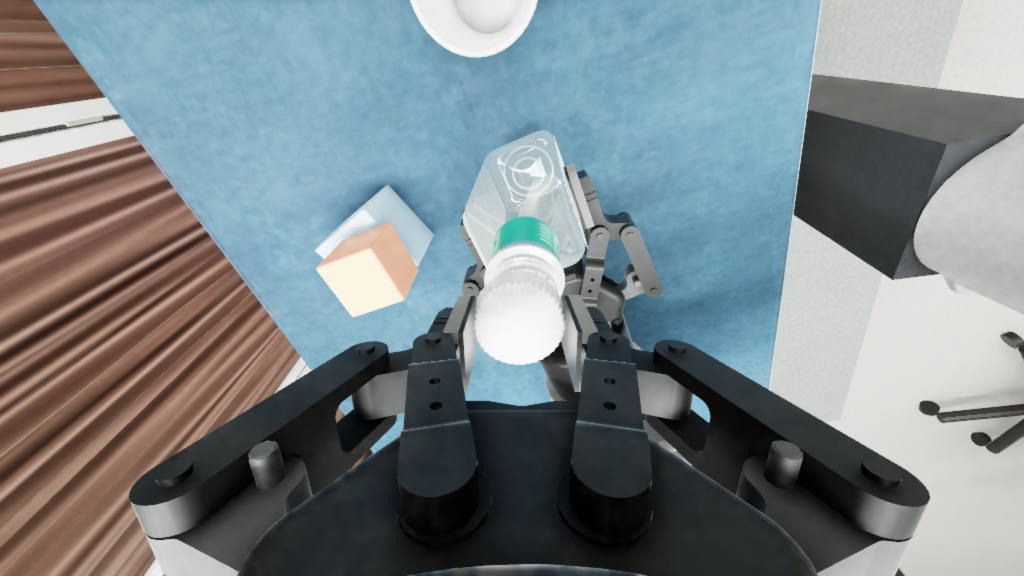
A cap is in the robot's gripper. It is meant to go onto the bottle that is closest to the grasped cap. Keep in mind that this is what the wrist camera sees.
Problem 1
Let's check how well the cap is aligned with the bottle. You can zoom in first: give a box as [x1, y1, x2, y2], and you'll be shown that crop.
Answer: [450, 250, 580, 380]
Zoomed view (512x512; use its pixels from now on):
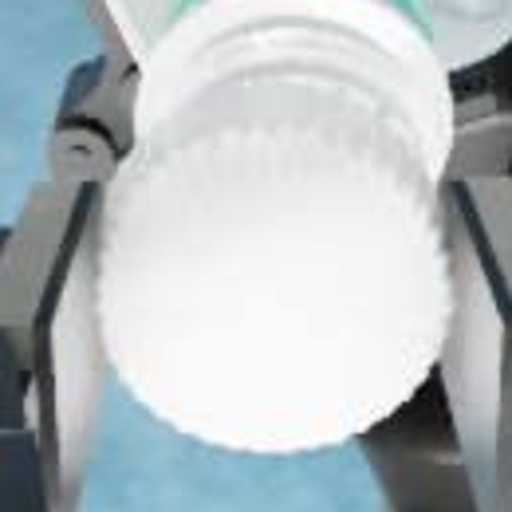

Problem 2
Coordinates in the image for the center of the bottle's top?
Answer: (290, 194)

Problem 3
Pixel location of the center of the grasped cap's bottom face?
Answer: (271, 241)

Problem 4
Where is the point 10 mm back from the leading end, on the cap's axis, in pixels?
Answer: (271, 282)

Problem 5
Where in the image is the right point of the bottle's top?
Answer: (430, 199)

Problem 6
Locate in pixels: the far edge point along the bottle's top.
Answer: (286, 303)

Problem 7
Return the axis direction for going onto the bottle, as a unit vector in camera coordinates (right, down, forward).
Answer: [0.04, -0.54, 0.84]

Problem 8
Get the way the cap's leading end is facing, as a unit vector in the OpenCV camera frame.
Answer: [0.02, -0.35, 0.94]

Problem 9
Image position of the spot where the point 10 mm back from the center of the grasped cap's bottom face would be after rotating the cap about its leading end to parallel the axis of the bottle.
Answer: (269, 300)

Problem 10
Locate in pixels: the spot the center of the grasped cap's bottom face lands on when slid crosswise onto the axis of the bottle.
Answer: (289, 230)

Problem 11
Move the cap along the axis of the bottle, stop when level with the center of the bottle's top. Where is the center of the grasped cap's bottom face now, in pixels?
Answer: (273, 206)

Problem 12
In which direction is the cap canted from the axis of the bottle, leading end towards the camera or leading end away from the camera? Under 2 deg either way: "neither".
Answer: Away

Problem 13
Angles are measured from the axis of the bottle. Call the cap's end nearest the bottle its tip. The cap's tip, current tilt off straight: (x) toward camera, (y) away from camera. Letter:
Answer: y

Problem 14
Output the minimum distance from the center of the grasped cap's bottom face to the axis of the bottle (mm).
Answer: 2.5
